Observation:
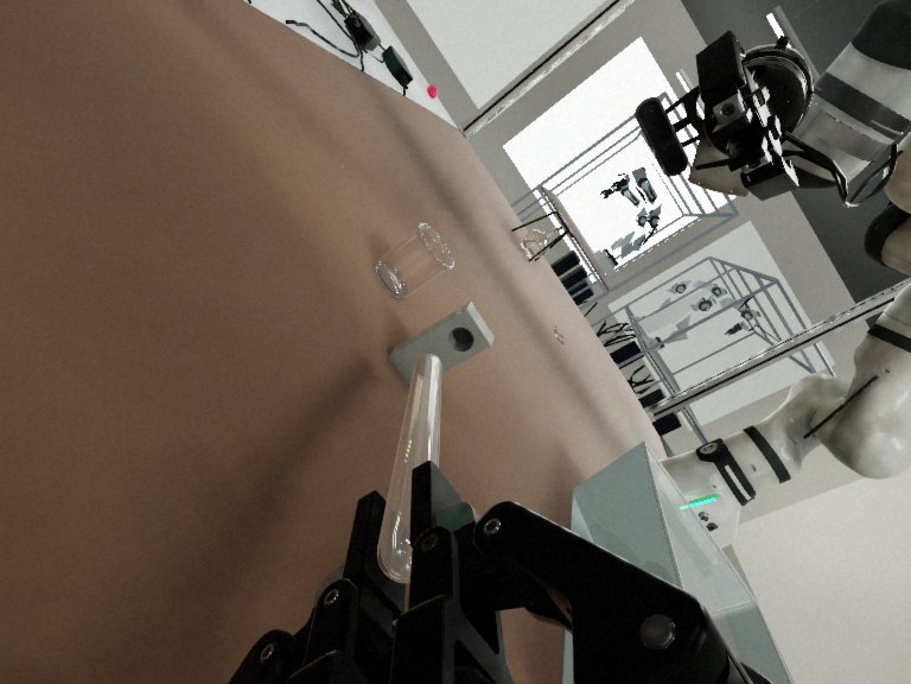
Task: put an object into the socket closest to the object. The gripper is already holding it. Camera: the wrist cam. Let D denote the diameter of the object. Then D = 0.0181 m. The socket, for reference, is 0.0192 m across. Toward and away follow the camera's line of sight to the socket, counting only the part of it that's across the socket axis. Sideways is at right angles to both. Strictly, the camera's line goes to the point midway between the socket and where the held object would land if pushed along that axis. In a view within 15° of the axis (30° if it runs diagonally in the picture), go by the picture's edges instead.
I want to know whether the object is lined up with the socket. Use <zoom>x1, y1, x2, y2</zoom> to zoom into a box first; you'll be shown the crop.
<zoom>360, 320, 480, 440</zoom>
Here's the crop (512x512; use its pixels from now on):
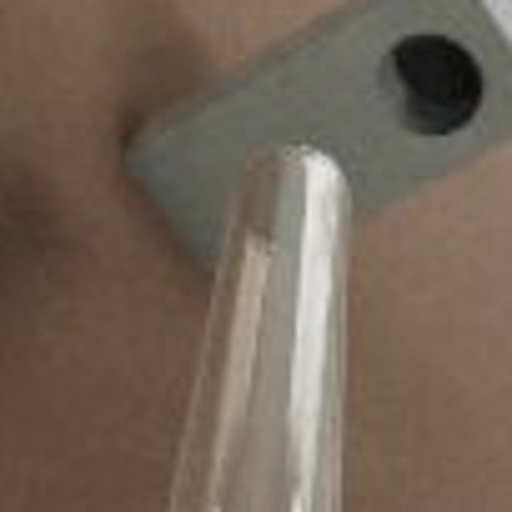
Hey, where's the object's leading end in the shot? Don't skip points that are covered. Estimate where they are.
(290, 200)
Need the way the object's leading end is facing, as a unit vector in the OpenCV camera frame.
[-0.02, -0.28, 0.96]
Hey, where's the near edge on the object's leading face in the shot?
(316, 149)
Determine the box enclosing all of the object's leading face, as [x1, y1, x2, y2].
[232, 144, 349, 255]
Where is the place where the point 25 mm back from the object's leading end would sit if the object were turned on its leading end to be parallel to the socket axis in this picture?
(248, 270)
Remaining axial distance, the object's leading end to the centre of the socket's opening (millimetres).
52.6 mm
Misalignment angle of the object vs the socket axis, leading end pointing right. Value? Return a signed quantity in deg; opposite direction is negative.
-8
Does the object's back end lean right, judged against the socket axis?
Yes
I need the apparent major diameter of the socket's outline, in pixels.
109 px
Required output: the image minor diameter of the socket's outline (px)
100 px
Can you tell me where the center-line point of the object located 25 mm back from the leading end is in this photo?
(284, 257)
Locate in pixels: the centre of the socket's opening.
(429, 85)
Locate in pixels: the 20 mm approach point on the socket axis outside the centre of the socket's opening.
(408, 127)
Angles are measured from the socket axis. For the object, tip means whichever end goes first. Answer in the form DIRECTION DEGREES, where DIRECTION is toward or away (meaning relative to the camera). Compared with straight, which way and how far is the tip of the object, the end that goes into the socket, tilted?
away 10
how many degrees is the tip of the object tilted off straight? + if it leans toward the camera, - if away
-10°
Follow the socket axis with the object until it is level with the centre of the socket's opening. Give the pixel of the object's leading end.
(361, 81)
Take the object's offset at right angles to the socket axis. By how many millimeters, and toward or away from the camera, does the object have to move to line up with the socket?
5.6 mm toward the camera.
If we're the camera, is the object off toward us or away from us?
away from us
